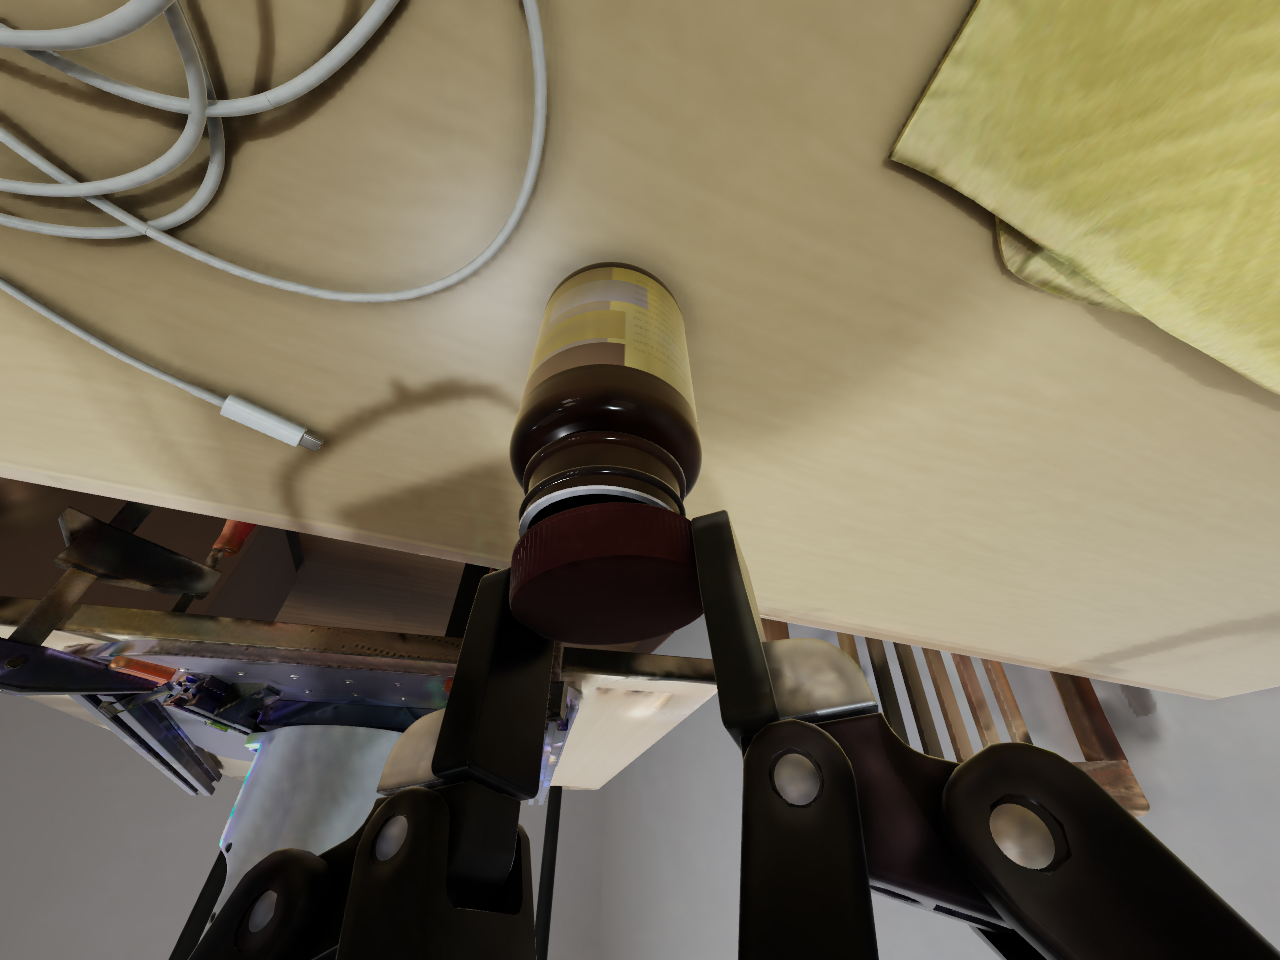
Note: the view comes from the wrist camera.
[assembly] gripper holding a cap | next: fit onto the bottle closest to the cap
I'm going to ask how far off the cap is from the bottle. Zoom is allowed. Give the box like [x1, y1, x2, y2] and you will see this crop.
[440, 330, 800, 690]
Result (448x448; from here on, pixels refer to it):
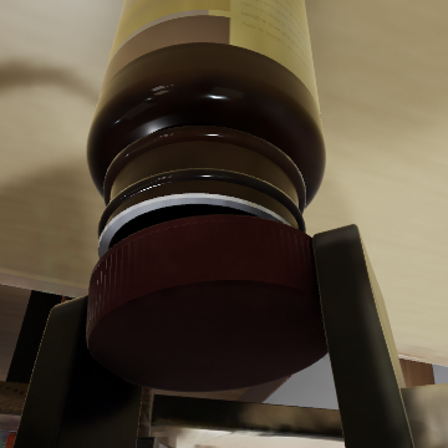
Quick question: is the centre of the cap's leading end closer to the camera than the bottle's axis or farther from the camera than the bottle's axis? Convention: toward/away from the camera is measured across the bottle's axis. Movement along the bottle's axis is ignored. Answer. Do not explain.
farther
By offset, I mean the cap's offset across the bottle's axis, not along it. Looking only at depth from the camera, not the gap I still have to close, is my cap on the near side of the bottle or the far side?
It's on the far side.
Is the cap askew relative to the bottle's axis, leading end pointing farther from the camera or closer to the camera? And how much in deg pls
0°
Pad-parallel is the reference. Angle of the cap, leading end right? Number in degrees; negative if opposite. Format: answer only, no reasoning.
0
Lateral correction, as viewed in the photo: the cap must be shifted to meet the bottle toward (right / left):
Left
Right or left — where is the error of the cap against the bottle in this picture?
Right
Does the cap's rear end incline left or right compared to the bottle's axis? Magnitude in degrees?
right, 5°
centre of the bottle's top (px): (202, 262)
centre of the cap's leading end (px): (213, 287)
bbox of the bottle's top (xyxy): [96, 196, 304, 312]
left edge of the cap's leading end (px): (90, 292)
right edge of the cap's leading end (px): (330, 282)
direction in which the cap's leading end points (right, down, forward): [-0.09, -0.76, 0.65]
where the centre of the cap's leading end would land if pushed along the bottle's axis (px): (214, 272)
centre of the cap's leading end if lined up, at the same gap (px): (201, 278)
